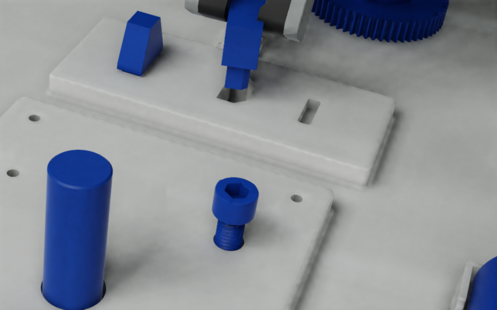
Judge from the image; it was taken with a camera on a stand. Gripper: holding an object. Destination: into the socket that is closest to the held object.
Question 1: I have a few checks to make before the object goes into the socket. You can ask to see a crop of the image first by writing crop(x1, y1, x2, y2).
crop(170, 0, 310, 140)
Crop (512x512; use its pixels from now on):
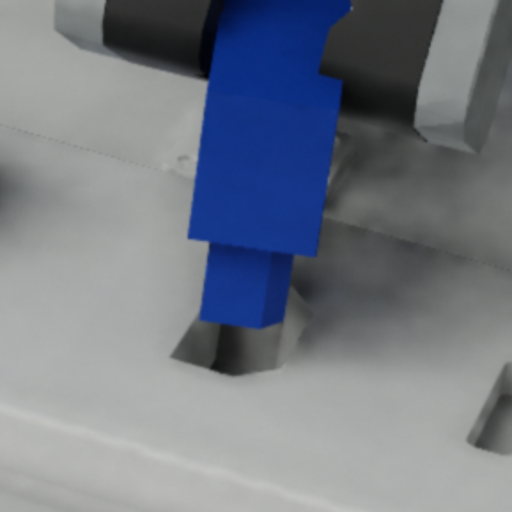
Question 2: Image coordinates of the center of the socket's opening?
(245, 322)
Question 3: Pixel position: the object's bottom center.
(247, 280)
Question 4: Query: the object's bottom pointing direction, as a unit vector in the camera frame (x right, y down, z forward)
[-0.13, 0.79, 0.60]
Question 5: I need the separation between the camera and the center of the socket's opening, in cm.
37.8 cm
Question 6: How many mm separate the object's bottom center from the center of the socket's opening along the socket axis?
5.8 mm
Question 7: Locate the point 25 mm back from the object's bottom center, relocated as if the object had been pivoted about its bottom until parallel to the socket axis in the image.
(284, 53)
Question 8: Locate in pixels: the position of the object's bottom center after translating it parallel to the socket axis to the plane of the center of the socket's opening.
(239, 329)
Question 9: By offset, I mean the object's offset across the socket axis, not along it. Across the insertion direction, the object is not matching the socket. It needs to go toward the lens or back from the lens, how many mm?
Back from the lens, 1.5 mm.
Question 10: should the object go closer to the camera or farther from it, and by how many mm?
farther from the camera, 1.5 mm
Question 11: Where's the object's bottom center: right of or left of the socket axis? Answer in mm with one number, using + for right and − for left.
-0.5
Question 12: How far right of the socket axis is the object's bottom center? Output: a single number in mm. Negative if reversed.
-0.5
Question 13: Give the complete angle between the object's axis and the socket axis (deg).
1°
